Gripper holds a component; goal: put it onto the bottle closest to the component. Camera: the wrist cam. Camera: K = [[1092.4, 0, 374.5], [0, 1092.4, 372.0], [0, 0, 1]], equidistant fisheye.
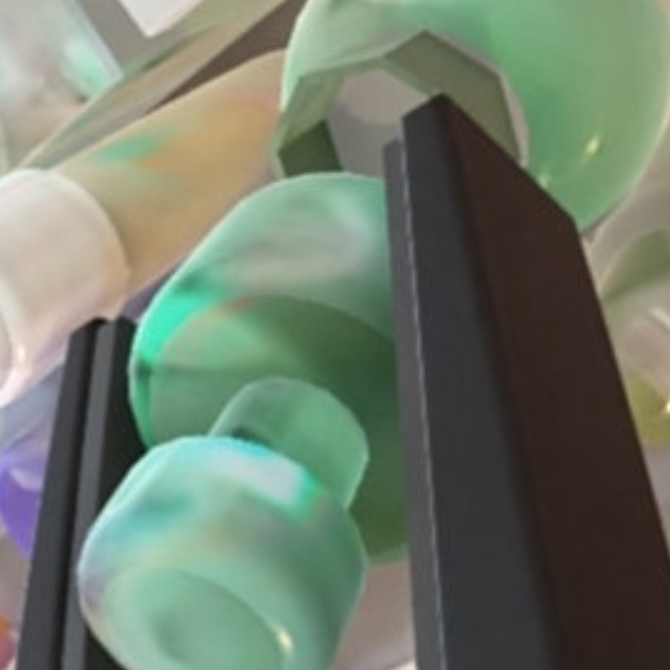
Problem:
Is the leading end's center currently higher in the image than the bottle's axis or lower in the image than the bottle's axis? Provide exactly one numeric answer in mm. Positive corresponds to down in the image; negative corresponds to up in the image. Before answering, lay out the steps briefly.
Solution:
Leading end at [354, 329], bottle at [374, 170]
Gap along the axis ≈ 25.0 mm
Pushed straight on, it lands at [438, 234]
Its miss has a component of 53.4 px down in the image
Scale that way ≈ 7.91 px/mm
Offset = 53.4 / 7.91 = 6.8 mm
So: 6.8

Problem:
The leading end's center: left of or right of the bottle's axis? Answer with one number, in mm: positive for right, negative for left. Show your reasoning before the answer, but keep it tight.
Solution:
Leading end at [354, 329], bottle at [374, 170]
Gap along the axis ≈ 25.0 mm
Pushed straight on, it lands at [438, 234]
Its miss has a component of 65.6 px right
Scale that way ≈ 8.13 px/mm
Offset = 65.6 / 8.13 = 8.1 mm
So: 8.1

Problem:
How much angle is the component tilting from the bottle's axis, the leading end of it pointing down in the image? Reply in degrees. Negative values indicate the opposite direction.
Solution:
-3

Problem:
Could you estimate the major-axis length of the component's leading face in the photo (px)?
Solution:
340

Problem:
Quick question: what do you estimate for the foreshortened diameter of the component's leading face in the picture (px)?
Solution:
279

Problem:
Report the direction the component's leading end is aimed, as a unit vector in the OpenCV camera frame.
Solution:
[0.26, -0.54, 0.80]

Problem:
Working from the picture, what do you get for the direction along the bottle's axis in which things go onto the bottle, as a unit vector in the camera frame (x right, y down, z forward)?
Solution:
[0.38, -0.48, 0.79]

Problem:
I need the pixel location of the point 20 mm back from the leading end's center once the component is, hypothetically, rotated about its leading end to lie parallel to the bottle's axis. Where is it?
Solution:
[261, 436]
